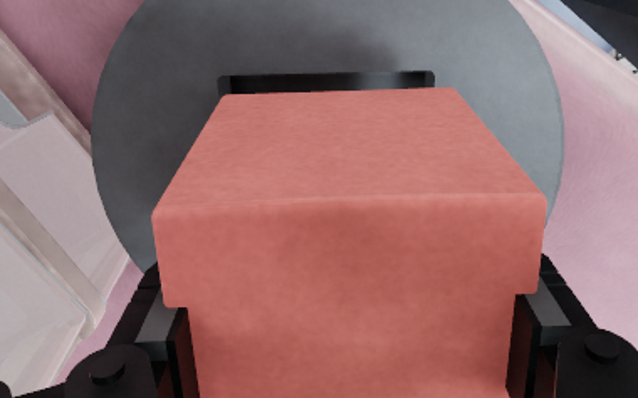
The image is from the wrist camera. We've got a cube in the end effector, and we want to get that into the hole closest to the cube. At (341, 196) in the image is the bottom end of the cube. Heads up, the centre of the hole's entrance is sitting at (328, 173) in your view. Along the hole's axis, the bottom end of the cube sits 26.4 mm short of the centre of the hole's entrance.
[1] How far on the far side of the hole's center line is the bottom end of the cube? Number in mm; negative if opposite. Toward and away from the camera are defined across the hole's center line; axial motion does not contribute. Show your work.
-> Leading end at (341, 196), hole at (328, 173)
Gap along the axis ≈ 26.4 mm
Pushed straight in, it lands at (341, 161)
Its miss has a component of 12.5 px closer to the camera
Scale that way ≈ 2.49 px/mm
Offset = 12.5 / 2.49 = 5.0 mm
Final answer: -5.0
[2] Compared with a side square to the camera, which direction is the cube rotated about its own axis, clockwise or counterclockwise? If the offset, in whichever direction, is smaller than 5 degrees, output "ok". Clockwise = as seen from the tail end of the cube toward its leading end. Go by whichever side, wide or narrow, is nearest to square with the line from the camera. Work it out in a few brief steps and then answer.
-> Across its leading end, its midline runs from (231, 200) to (450, 192)
Square to the camera, that would run from (232, 204) to (450, 188)
So it's rolled about 2° clockwise
Final answer: ok
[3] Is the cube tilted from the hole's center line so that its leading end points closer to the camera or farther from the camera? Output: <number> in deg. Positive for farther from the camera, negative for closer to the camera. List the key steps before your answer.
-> If it were straight, the cube would be seen about 28° from end-on
It's seen about 27° from end-on
Its tail end leans 28 - 27 = 1° closer to the camera, so its leading end points farther from the camera
Final answer: 1
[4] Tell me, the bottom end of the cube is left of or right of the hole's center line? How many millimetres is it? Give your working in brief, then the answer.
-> Leading end at (341, 196), hole at (328, 173)
Gap along the axis ≈ 26.4 mm
Pushed straight in, it lands at (341, 161)
Its miss has a component of 12.4 px right
Scale that way ≈ 2.74 px/mm
Offset = 12.4 / 2.74 = 4.5 mm
Final answer: right, 4.5 mm
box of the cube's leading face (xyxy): [220, 85, 455, 293]
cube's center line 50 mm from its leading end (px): (349, 298)
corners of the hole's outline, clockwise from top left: (215, 75), (435, 70), (427, 259), (236, 263)
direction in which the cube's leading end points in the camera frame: [-0.04, -0.34, 0.94]
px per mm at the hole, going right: 2.7
